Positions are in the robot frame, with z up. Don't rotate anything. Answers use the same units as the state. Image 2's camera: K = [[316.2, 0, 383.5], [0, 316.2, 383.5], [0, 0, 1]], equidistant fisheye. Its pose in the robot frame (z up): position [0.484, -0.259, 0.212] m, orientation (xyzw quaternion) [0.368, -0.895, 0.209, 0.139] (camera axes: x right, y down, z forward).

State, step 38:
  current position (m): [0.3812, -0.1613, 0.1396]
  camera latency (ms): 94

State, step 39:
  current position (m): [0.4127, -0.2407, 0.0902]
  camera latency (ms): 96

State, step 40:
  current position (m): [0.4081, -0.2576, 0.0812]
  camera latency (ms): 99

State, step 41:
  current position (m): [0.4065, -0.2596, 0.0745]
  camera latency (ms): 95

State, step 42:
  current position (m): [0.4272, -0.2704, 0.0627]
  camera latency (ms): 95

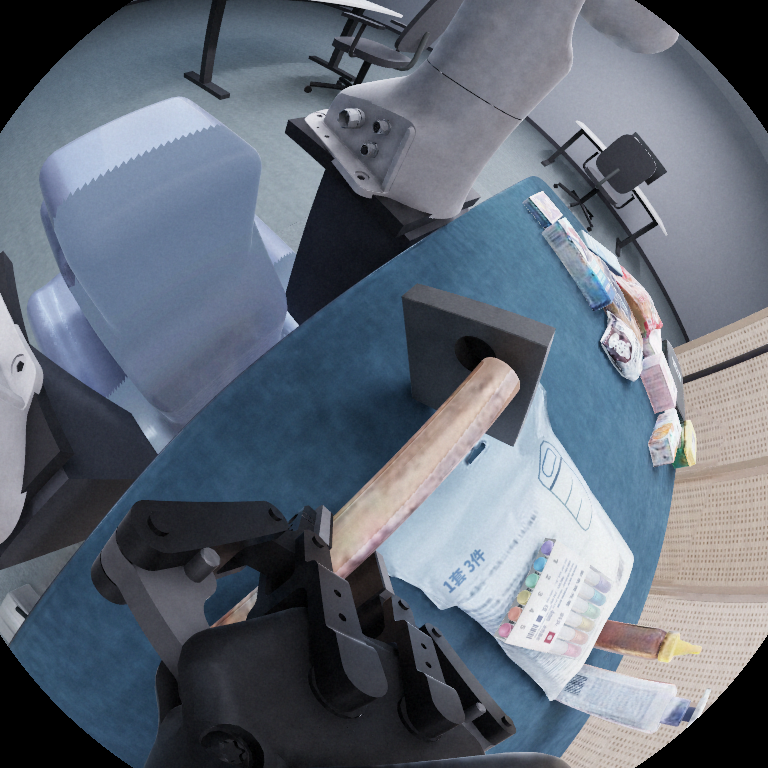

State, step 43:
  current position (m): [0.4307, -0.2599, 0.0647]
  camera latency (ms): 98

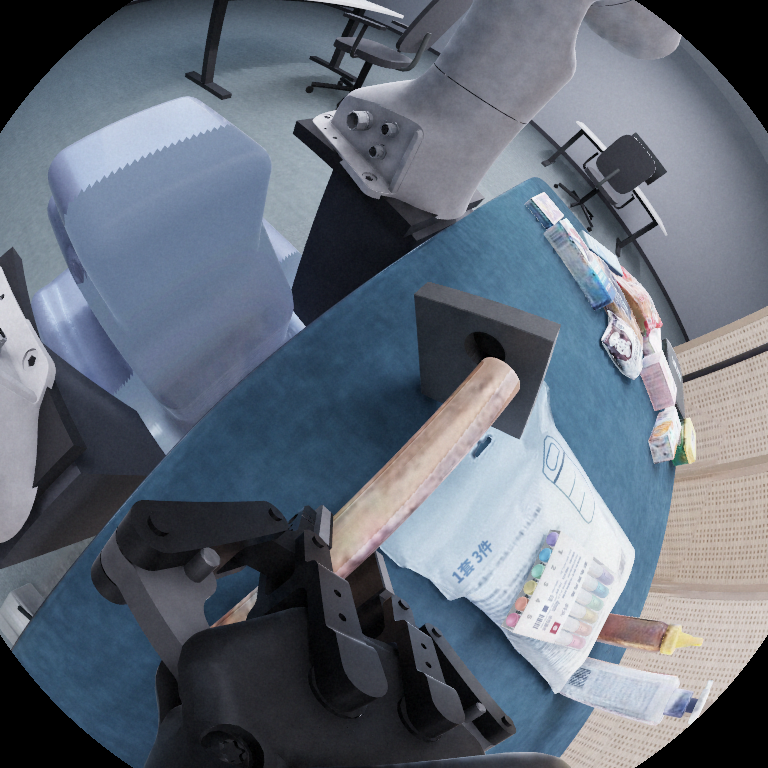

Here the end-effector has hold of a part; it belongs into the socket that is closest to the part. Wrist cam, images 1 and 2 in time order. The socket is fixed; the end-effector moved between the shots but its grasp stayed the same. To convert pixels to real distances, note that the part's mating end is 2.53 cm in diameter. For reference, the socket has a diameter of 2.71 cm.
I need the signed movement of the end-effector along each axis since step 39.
[0.0180, -0.0192, -0.0255]
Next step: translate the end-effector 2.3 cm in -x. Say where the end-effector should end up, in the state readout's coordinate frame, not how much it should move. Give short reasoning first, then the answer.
Now at [0.4307, -0.2599, 0.0647]
Move by [-0.0230, 0.0000, 0.0000]
x: 0.4307 - 0.0230 = 0.4077
y: -0.2599 + 0.0000 = -0.2599
z: 0.0647 + 0.0000 = 0.0647
Answer: [0.4077, -0.2599, 0.0647]
